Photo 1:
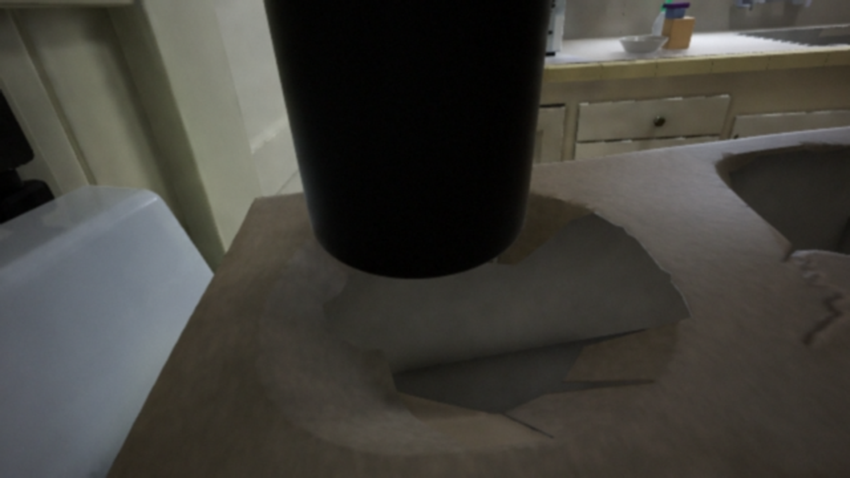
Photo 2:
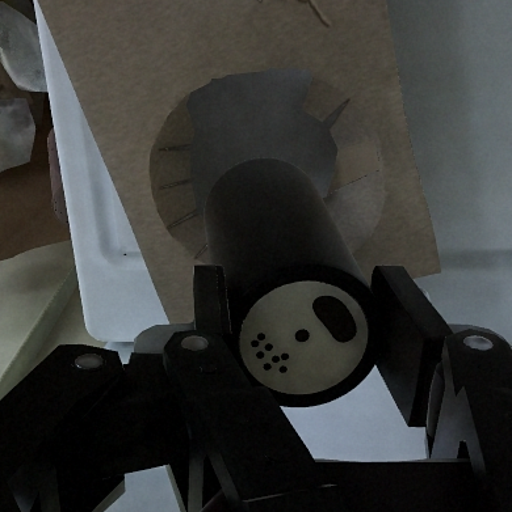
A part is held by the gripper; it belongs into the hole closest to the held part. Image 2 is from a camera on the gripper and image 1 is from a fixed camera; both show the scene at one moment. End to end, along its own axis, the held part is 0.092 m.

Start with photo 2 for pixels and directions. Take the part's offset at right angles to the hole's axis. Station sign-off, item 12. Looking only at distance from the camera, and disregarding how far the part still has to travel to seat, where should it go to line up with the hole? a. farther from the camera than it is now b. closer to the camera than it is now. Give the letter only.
b
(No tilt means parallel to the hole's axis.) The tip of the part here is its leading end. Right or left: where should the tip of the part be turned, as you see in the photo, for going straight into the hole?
right
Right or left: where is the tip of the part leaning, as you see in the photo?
left
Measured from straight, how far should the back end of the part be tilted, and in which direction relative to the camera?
4.9°, away from the camera
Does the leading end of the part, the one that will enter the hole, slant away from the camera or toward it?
away
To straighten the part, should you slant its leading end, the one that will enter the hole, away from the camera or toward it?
toward
